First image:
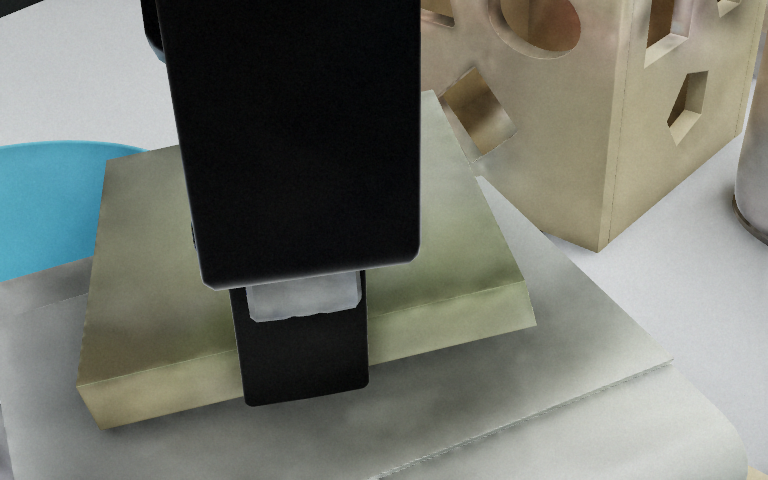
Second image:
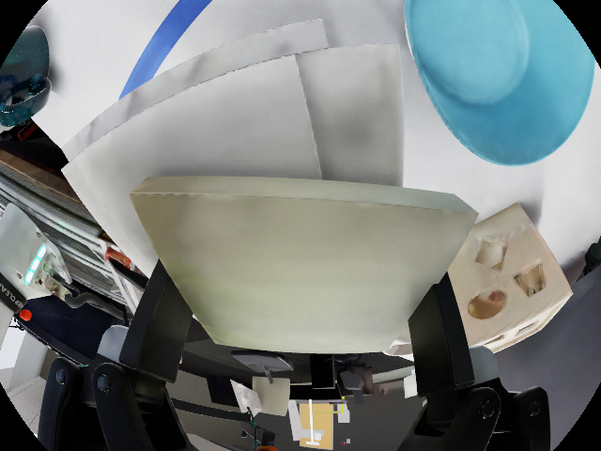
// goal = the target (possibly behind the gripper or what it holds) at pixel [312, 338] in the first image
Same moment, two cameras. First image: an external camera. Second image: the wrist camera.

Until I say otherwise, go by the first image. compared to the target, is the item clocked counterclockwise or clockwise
clockwise
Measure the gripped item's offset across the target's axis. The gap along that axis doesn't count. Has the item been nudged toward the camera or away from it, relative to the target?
Away from it
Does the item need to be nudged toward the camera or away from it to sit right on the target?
Toward it
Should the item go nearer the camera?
Yes
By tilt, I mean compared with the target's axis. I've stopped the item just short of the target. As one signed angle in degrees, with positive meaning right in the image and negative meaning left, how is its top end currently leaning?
-4.6°
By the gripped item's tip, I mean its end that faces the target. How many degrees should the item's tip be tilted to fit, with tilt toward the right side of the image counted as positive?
-4.6°
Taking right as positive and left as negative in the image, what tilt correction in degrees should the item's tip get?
-4.6°
